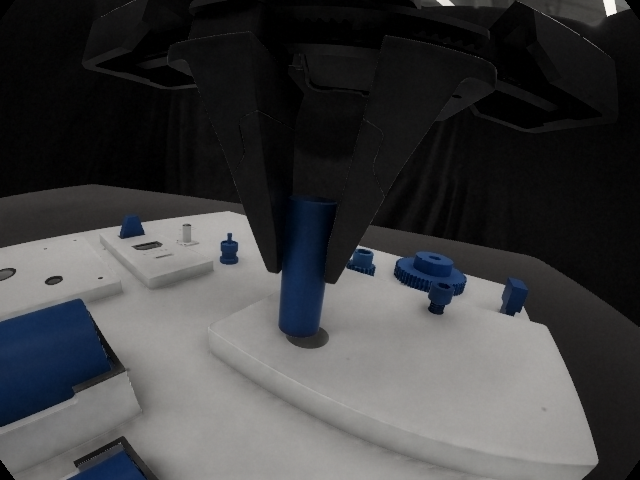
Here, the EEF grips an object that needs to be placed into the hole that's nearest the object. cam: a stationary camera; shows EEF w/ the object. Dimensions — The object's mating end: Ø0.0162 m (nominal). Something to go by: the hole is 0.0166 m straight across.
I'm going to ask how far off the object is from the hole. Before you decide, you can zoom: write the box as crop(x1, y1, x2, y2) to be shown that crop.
crop(170, 170, 390, 390)
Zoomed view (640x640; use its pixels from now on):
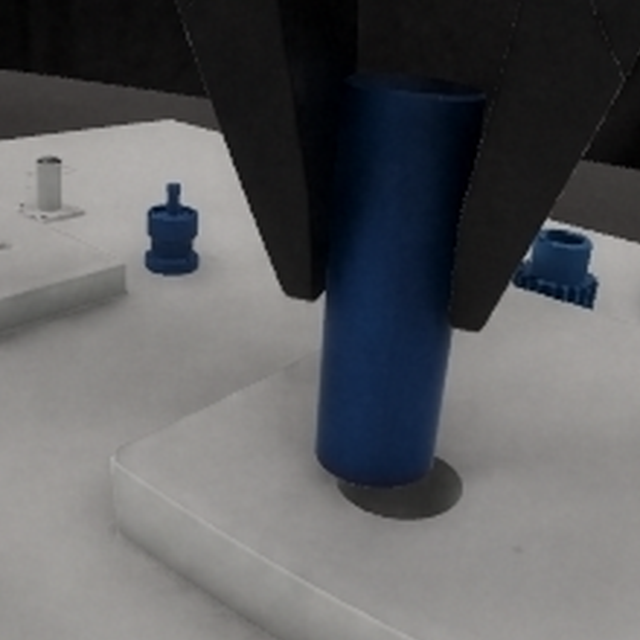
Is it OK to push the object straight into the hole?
Not yet. Move the object 3.7 mm right and 2.7 mm toward the camera. Then push it straight in.
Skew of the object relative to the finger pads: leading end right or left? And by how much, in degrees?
1° right
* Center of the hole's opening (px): [399, 480]
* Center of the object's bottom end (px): [374, 455]
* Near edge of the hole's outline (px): [395, 518]
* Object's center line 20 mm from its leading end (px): [388, 323]
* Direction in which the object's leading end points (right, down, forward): [-0.12, 0.96, 0.27]
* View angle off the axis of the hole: 55°
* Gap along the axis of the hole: 1.7 mm
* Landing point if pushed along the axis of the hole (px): [373, 465]
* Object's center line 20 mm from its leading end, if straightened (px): [390, 321]
